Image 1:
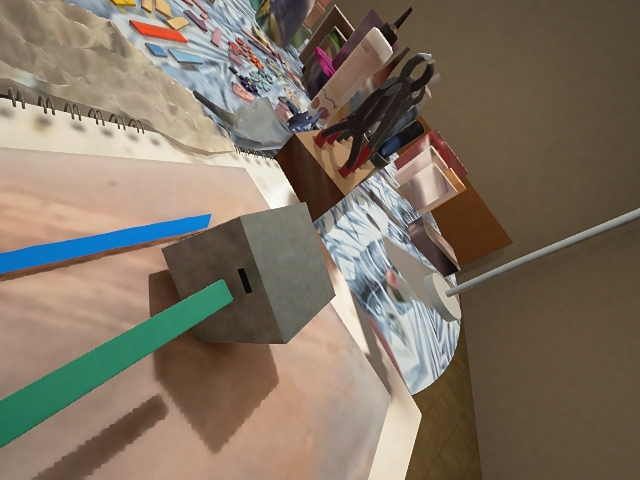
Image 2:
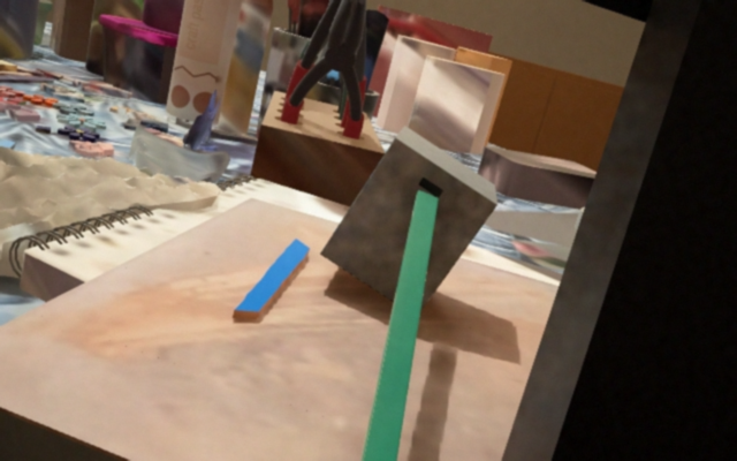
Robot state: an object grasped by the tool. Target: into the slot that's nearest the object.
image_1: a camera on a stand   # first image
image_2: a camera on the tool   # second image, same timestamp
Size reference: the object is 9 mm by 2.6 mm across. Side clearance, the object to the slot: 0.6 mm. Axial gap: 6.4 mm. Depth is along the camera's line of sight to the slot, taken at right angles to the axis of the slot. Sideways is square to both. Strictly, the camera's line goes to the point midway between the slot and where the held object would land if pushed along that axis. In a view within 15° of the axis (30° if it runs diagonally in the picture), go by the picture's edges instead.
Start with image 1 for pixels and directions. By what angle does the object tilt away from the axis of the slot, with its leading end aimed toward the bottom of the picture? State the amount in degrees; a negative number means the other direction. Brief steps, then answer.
Leading end at (228, 289)
30 mm back along its center line: (136, 343)
If it were straight, that would be at (137, 335)
The difference has a component of 6.8 px toward the bottom of the picture
At about 3.67 px/mm, that's 6.8 / 3.67 = 1.9 mm
Its rear end leans asin(1.9 / 30) = 4° that way, so its leading end points toward the top of the picture
Final answer: -4
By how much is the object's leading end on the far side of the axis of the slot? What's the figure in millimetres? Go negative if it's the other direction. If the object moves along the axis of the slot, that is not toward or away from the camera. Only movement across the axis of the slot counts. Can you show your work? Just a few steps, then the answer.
Leading end at (228, 289), slot at (244, 281)
Gap along the axis ≈ 6.4 mm
Pushed straight in, it lands at (241, 282)
Its miss has a component of 4.1 px further from the camera
Scale that way ≈ 1.65 px/mm
Offset = 4.1 / 1.65 = 2.5 mm
Final answer: 2.5
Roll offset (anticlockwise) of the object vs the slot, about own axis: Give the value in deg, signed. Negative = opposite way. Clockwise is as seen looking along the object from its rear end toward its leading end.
11
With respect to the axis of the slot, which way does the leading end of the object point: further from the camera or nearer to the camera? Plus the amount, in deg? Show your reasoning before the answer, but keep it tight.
If it were straight, the object would be seen about 56° from end-on
It's seen about 67° from end-on
Its rear end leans 67 - 56 = 11° further from the camera, so its leading end points nearer to the camera
Final answer: 11° nearer
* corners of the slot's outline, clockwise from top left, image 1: (237, 269), (243, 267), (252, 293), (246, 293)
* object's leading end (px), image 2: (427, 196)
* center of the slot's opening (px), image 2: (430, 187)
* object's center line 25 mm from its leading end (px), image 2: (422, 221)
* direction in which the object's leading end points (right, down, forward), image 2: [0.14, -0.43, 0.89]
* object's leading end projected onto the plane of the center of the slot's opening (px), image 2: (428, 192)
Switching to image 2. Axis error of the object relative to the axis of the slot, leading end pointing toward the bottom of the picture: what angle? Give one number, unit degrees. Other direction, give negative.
-11
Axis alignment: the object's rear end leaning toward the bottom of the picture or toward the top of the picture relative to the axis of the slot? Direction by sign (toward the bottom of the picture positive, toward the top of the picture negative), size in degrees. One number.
11
